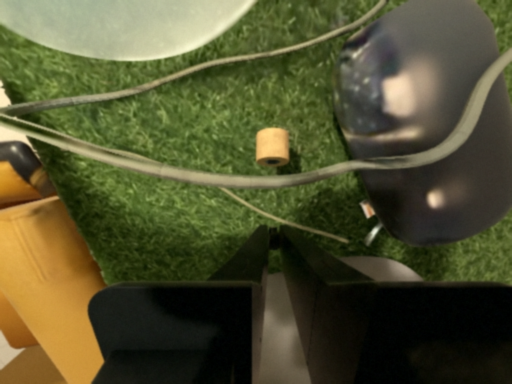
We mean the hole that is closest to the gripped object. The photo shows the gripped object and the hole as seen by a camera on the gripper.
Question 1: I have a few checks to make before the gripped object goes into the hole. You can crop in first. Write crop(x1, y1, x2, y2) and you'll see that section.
crop(180, 110, 340, 270)
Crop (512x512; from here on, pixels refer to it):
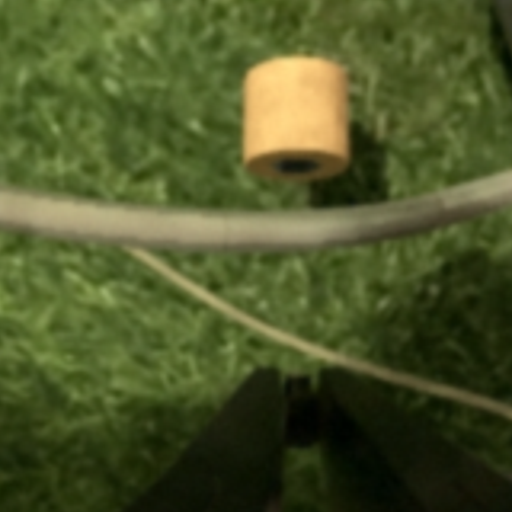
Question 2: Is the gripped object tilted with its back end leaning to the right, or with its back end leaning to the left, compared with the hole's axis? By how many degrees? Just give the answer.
left, 1°
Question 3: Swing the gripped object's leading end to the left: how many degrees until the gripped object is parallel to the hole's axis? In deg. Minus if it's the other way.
+1
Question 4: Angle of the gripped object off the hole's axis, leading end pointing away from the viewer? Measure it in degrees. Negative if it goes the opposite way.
-15
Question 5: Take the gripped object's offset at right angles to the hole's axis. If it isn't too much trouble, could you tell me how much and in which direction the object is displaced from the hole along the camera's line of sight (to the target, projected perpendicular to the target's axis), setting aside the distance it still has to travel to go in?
4.2 mm toward the camera
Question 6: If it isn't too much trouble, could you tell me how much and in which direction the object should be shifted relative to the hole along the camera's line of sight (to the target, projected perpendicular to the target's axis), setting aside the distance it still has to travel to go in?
4.2 mm away from the camera
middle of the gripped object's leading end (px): (298, 373)
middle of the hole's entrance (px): (296, 166)
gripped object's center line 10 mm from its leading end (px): (297, 431)
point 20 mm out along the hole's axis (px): (296, 275)
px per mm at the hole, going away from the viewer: 1.7
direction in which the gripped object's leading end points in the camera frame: [0.01, -0.99, -0.12]
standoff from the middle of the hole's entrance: 37.2 mm
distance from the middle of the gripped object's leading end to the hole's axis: 4.2 mm
